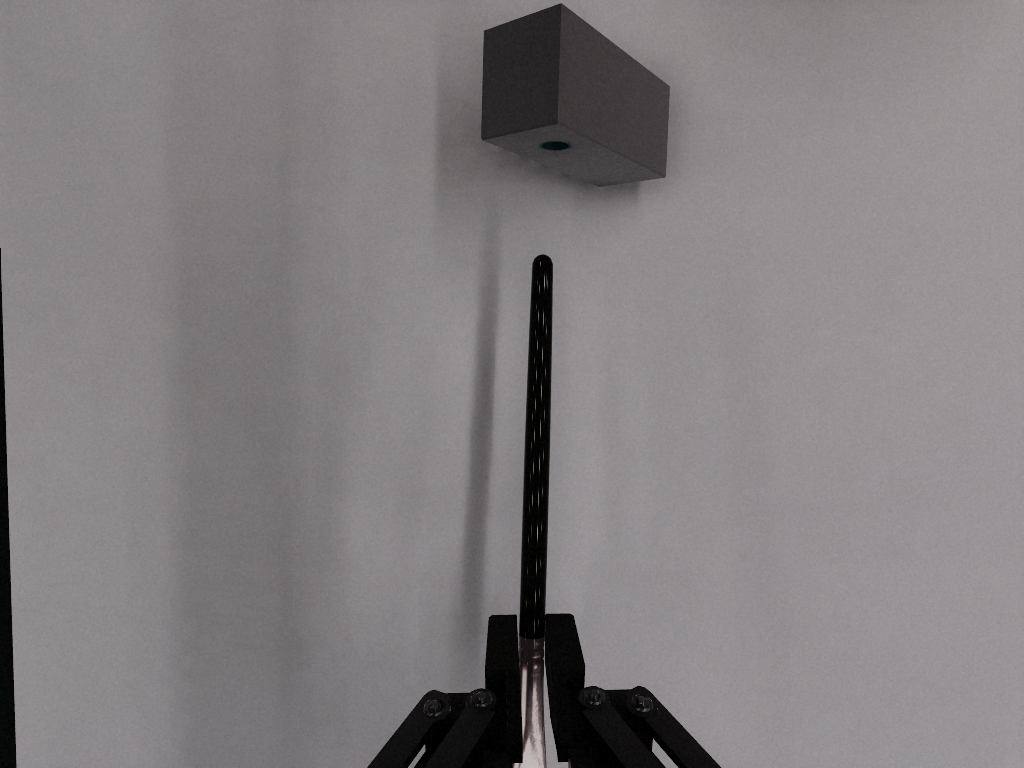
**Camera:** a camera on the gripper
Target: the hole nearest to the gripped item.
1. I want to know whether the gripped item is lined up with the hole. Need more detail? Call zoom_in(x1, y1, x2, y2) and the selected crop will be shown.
zoom_in(360, 110, 610, 360)
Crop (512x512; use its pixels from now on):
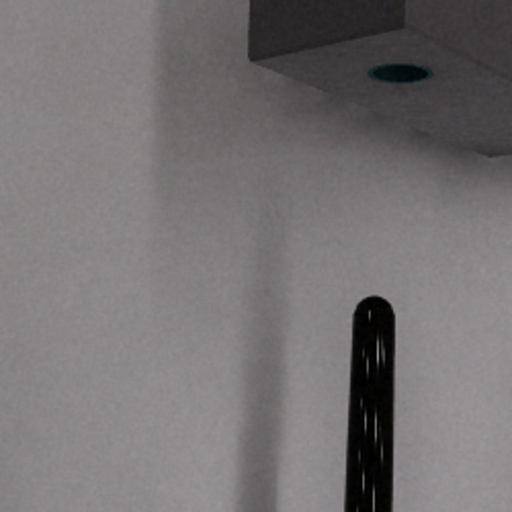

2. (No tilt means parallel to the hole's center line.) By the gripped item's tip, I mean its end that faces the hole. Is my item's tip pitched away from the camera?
Yes.

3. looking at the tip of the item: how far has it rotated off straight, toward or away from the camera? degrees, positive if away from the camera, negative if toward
+6°

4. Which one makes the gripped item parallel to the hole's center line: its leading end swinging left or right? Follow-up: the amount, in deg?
0 degrees
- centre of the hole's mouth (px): [400, 73]
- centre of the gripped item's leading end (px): [374, 296]
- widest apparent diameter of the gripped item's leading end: 37 px
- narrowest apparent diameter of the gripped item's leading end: 9 px
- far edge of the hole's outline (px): [399, 81]
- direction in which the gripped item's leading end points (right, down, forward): [0.03, -1.00, 0.04]
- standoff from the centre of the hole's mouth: 27.8 mm
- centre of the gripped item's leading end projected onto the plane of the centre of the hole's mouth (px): [381, 78]
